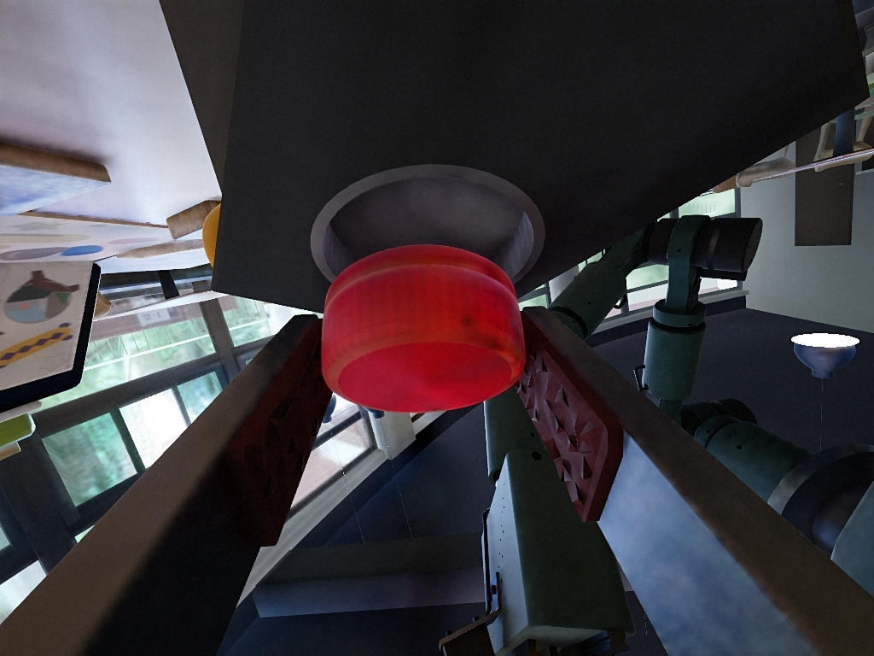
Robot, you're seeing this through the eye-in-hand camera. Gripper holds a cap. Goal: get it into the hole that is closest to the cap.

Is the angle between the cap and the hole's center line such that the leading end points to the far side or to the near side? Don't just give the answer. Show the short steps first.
If it were straight, the cap would be seen about 64° from end-on
It's seen about 55° from end-on
Its rear end leans 64 - 55 = 9° to the near side, so its leading end points to the far side
Answer: far side
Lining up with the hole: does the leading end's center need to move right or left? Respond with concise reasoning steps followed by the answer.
Leading end at (422, 312), hole at (429, 260)
Gap along the axis ≈ 7.9 mm
Pushed straight in, it lands at (420, 281)
Its miss has a component of 9.8 px left
Scale that way ≈ 4.51 px/mm
Offset = 9.8 / 4.51 = 2.2 mm
Answer: right
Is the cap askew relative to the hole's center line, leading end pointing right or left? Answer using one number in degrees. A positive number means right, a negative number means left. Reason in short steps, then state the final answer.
Leading end at (422, 312)
10 mm back along its center line: (424, 351)
If it were straight, that would be at (424, 354)
The difference has a component of 0.4 px right
At about 4.78 px/mm, that's 0.4 / 4.78 = 0.1 mm
Its rear end leans asin(0.1 / 10) = 1° that way, so its leading end points left
Answer: -1
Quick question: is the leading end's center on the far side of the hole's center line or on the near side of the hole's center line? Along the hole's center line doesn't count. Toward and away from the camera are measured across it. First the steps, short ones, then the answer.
Leading end at (422, 312), hole at (429, 260)
Gap along the axis ≈ 7.9 mm
Pushed straight in, it lands at (420, 281)
Its miss has a component of 20.8 px to the far side
Scale that way ≈ 2.53 px/mm
Offset = 20.8 / 2.53 = 8.2 mm
Answer: far side
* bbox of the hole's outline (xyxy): [322, 176, 533, 307]
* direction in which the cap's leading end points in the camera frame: [-0.07, -0.84, 0.53]
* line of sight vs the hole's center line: 55 deg
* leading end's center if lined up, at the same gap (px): (431, 293)
